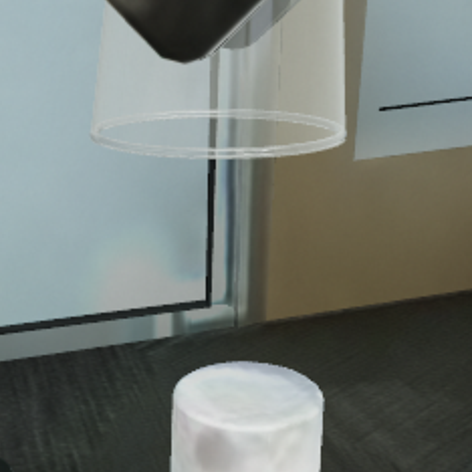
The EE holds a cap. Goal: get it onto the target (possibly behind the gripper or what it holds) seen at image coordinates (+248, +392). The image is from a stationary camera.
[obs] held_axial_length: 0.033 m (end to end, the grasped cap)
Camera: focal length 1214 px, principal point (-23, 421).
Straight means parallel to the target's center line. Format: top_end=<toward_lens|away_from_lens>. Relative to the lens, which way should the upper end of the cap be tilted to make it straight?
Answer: top_end=toward_lens
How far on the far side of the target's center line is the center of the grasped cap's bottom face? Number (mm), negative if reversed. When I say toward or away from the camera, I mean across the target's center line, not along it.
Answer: 3.0
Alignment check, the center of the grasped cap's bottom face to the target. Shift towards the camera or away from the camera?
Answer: towards
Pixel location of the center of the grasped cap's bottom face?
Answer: (215, 136)
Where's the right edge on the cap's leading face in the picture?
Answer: (346, 137)
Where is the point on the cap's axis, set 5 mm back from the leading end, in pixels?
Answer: (217, 89)
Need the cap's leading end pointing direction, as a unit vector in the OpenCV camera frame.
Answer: [0.03, 0.92, 0.38]
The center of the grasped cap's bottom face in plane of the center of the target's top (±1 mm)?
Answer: no
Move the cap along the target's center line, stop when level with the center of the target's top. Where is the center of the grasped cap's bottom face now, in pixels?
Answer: (208, 379)
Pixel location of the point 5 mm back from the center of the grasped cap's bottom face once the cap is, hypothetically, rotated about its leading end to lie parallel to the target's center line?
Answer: (216, 89)
